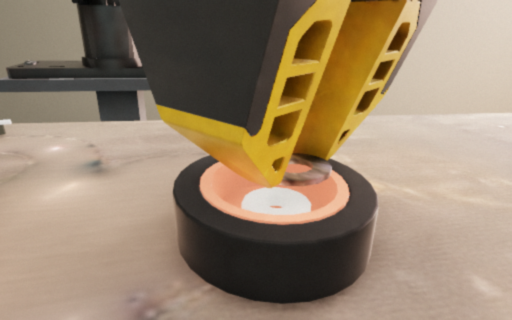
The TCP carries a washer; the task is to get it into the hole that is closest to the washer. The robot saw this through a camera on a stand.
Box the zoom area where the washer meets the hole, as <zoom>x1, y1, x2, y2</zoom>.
<zoom>120, 10, 430, 320</zoom>
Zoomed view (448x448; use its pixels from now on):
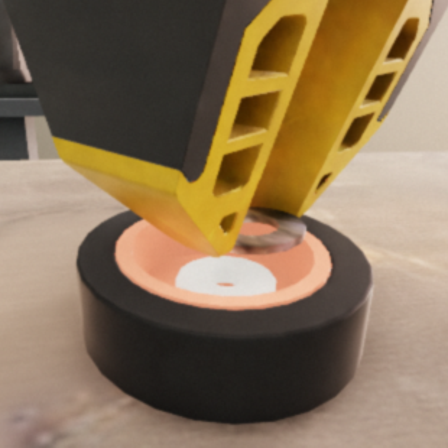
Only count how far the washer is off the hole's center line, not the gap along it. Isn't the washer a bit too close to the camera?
No
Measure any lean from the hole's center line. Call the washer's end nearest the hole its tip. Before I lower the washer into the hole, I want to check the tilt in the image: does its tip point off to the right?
Yes
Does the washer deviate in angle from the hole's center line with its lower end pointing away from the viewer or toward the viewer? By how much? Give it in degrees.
Toward, 1°
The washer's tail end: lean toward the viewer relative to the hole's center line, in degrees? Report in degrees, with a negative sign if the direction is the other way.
-1
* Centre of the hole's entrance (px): (222,246)
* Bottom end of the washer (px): (252,232)
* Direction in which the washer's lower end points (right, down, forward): [0.03, 0.93, 0.36]
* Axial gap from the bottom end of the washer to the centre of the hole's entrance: 1.4 mm
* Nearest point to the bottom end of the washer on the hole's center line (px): (222,241)
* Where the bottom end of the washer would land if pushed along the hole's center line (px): (252,237)
